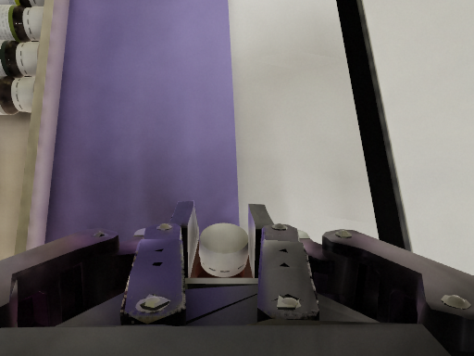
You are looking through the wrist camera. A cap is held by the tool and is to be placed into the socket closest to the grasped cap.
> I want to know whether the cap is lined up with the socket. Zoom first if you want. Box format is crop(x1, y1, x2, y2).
crop(160, 220, 280, 340)
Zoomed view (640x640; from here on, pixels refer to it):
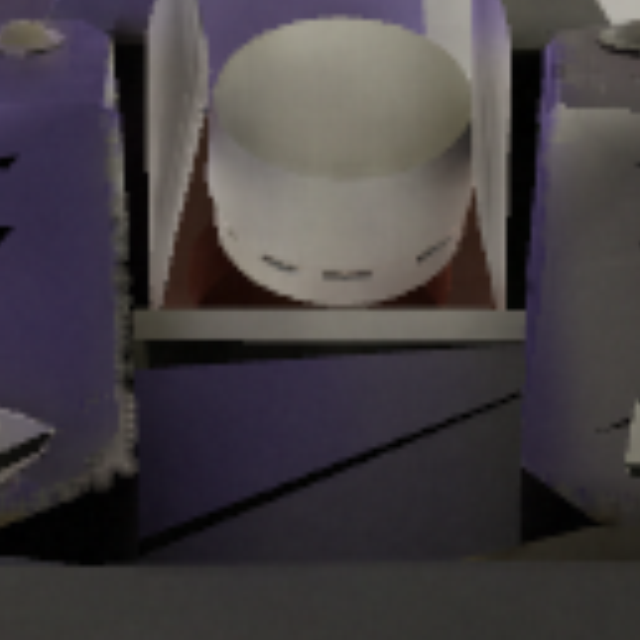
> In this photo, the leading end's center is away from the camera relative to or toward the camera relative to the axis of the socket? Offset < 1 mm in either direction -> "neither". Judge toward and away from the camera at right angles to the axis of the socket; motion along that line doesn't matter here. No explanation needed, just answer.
Toward
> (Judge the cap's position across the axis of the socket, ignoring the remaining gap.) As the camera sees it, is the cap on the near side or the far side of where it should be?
the near side
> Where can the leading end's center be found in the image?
[340, 219]
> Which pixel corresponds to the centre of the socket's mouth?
[319, 269]
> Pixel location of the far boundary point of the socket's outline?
[322, 179]
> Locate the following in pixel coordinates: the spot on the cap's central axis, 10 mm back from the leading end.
[342, 126]
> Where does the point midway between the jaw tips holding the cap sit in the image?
[342, 33]
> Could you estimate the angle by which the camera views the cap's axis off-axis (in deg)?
48°
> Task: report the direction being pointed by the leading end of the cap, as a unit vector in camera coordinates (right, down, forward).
[-0.04, 0.86, 0.51]
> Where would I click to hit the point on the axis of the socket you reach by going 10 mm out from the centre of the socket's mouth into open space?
[321, 184]
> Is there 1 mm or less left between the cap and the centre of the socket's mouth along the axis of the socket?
No
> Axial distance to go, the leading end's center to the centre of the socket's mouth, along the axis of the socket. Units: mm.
9.2 mm
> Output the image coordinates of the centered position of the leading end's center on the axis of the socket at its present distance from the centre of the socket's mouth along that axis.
[321, 191]
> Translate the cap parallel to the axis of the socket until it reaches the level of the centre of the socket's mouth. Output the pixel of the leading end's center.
[337, 297]
